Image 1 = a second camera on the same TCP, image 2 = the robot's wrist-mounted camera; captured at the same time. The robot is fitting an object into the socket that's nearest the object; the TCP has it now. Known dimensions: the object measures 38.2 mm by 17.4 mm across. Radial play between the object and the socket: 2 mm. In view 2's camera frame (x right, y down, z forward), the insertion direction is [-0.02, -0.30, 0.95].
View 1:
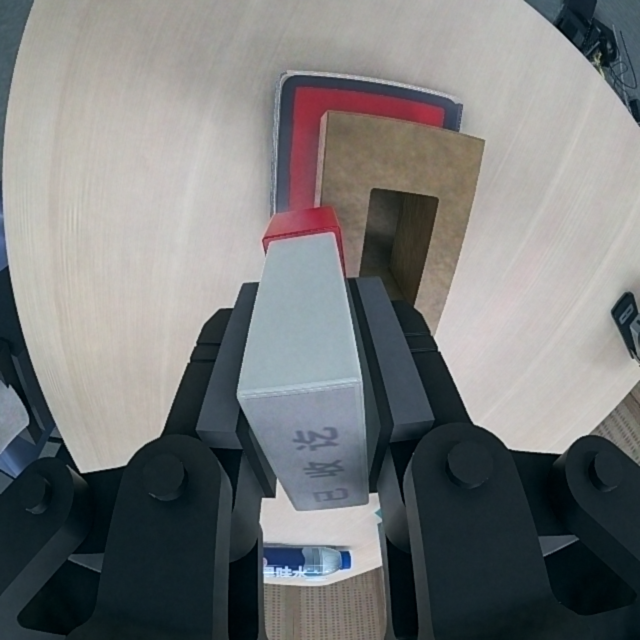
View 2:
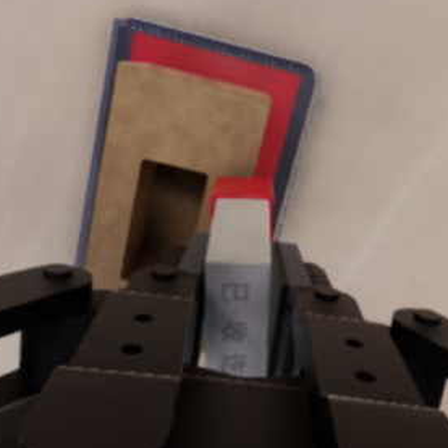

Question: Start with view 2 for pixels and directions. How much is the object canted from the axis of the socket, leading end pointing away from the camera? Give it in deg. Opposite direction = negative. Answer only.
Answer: -1
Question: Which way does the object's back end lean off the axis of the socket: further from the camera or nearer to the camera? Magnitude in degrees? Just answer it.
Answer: 1° further
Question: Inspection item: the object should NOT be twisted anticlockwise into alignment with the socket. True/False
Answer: True
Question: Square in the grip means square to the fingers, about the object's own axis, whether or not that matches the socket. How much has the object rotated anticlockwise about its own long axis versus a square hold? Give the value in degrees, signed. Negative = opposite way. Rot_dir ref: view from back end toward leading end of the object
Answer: 6
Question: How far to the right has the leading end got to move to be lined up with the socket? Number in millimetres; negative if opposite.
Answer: -25.5
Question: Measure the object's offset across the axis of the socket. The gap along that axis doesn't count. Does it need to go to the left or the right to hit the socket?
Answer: left
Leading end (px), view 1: (312, 270)
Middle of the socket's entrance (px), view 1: (394, 257)
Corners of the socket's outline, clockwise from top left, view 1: (371, 187), (439, 197), (412, 314), (353, 311)
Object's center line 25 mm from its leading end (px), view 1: (313, 313)
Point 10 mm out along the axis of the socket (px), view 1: (403, 270)
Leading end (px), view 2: (242, 234)
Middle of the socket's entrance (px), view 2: (162, 228)
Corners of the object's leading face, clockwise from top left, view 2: (216, 176), (272, 177), (267, 289), (215, 287)
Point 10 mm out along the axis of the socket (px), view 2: (157, 237)
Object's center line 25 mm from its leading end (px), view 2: (241, 263)
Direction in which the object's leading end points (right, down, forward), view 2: [-0.01, -0.33, 0.95]
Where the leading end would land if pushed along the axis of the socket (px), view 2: (243, 231)
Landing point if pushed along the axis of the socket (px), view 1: (312, 265)
